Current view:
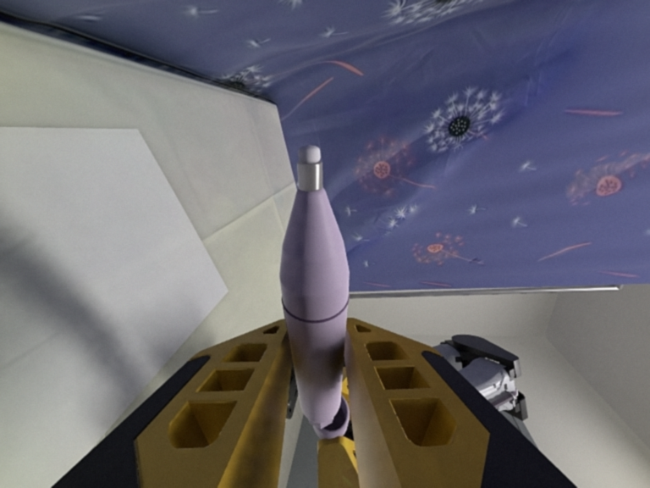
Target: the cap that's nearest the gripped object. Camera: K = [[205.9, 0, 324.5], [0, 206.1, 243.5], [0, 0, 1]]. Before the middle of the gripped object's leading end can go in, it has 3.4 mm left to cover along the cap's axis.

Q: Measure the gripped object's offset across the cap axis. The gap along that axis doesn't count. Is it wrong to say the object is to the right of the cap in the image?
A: Yes
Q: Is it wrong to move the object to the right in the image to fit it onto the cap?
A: No
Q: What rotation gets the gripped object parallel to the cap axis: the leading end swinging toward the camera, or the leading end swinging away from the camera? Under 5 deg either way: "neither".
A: neither
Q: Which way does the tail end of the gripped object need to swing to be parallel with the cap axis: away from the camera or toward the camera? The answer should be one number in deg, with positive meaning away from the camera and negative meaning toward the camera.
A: 1
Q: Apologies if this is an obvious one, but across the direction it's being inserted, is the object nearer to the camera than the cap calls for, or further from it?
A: nearer
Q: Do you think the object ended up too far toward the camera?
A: Yes
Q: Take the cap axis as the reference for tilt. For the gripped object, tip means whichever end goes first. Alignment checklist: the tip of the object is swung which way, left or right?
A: right
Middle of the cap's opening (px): (331, 410)
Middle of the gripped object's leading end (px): (320, 409)
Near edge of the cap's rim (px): (329, 431)
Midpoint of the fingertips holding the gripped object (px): (317, 326)
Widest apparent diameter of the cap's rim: 39 px
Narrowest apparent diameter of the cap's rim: 32 px
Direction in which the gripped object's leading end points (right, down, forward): [0.01, 0.85, 0.53]
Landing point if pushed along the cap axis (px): (320, 412)
